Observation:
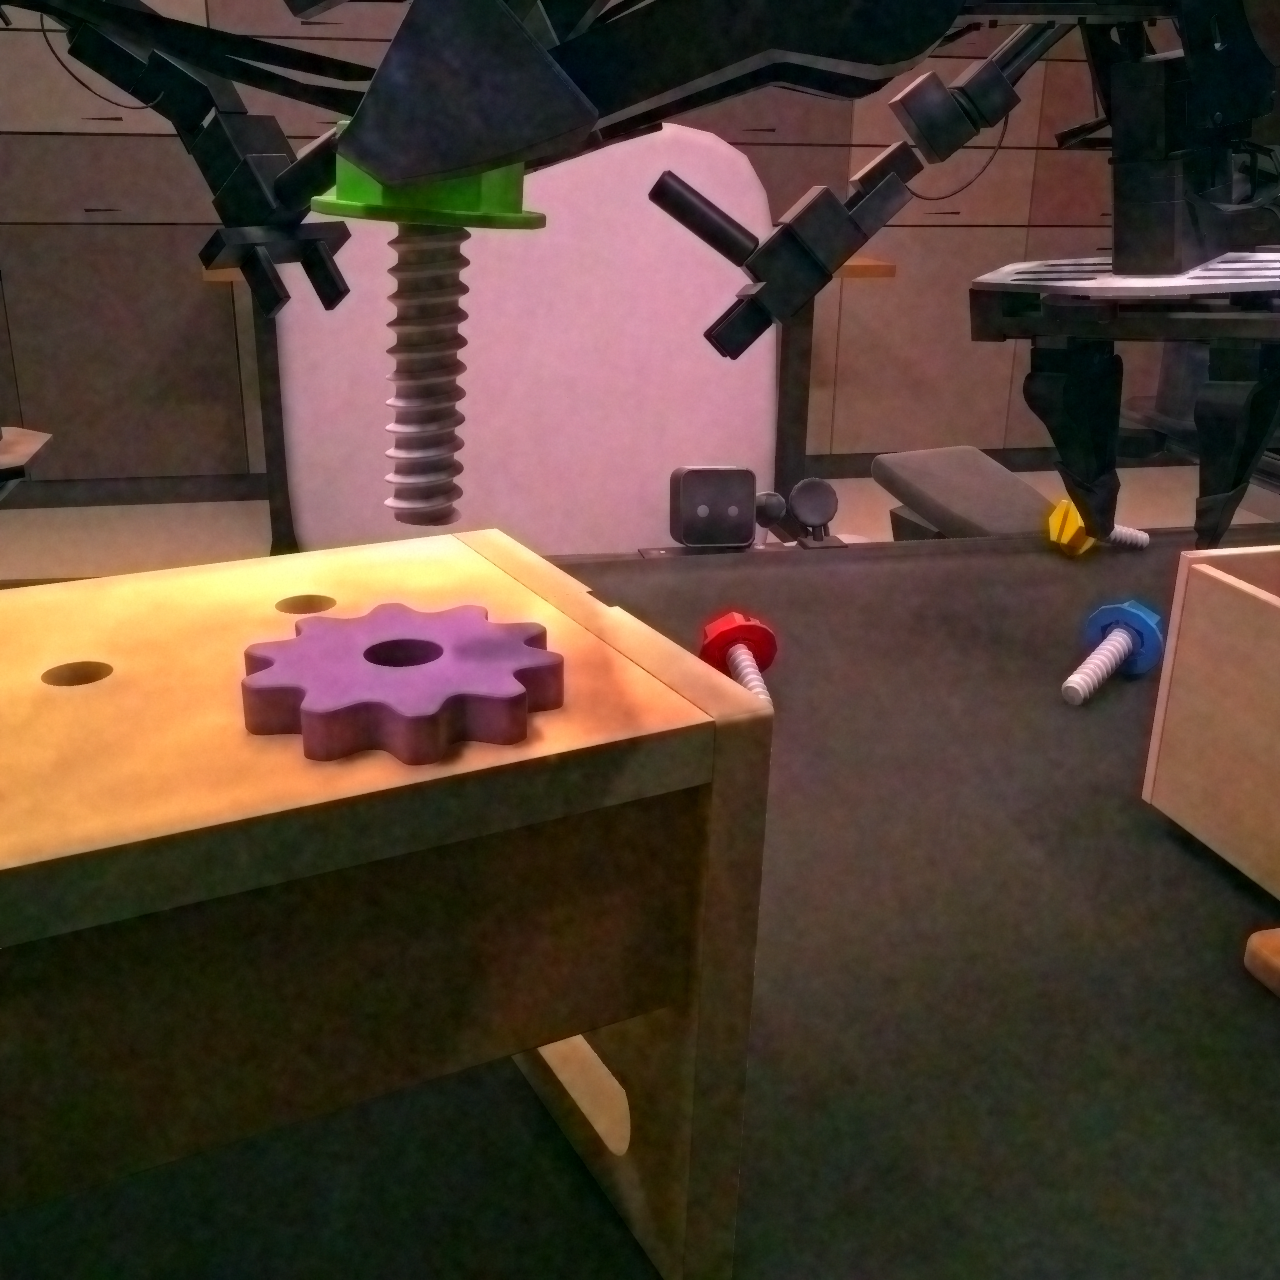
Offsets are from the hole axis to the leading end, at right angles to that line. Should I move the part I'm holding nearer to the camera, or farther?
I should move it farther.
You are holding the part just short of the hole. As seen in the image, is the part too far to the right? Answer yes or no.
Yes
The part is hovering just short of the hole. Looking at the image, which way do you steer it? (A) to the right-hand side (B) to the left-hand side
B
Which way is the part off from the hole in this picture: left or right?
right
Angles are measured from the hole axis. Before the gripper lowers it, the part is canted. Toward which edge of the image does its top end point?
Right
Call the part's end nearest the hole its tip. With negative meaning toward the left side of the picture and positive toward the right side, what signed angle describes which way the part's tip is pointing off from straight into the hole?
-4°
